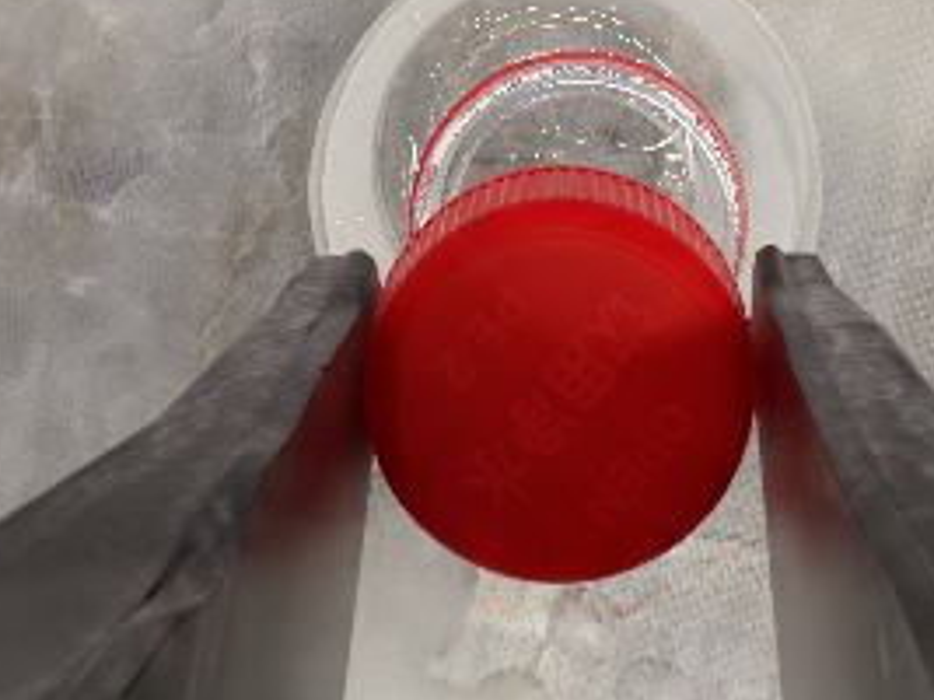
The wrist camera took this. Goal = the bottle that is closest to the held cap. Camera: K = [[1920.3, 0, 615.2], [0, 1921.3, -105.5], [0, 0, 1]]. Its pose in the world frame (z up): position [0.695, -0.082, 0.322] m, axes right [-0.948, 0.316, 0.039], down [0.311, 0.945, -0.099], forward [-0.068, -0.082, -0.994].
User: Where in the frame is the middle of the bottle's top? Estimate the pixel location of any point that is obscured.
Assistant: (581, 231)
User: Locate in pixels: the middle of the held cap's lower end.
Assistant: (560, 351)
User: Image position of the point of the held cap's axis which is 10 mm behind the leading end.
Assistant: (560, 393)
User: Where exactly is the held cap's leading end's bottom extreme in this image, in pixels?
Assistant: (560, 537)
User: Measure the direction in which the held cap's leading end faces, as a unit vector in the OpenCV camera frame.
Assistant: [-0.03, -0.06, 1.00]
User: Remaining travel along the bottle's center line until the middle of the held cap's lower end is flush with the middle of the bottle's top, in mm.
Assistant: Can't tell exactly from nearly end-on: about 0 to 11 mm. A side view would help.
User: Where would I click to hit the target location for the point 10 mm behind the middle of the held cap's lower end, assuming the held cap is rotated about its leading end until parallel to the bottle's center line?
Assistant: (562, 371)
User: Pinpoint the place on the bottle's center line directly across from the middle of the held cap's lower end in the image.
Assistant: (582, 234)
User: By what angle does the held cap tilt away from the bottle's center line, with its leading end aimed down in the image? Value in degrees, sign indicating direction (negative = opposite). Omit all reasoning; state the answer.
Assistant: -9
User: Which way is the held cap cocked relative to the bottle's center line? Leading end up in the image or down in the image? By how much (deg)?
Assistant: Up, 9°
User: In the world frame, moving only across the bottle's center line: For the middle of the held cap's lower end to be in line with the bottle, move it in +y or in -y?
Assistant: -y
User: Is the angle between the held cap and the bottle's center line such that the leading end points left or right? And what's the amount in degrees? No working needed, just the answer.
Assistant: Right, 1°
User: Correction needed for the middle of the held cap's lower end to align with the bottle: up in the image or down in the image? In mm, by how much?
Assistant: Up, 9 mm
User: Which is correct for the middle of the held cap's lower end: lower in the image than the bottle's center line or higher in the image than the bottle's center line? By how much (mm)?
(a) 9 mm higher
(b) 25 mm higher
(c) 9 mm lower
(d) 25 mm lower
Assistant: c
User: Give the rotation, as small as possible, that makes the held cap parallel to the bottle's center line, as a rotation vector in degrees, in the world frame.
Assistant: [8, -3, 0]
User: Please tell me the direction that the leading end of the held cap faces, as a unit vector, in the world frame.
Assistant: [-0.06, -0.14, -0.99]
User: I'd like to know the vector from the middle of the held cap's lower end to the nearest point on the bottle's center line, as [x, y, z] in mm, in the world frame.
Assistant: [-4.3, -7.8, 0.0]
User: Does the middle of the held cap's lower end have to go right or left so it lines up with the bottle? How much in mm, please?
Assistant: Right, 2 mm
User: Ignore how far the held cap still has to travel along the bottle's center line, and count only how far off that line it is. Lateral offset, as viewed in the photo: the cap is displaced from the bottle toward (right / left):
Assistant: Left
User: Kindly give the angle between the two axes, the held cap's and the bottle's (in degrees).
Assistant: 9°
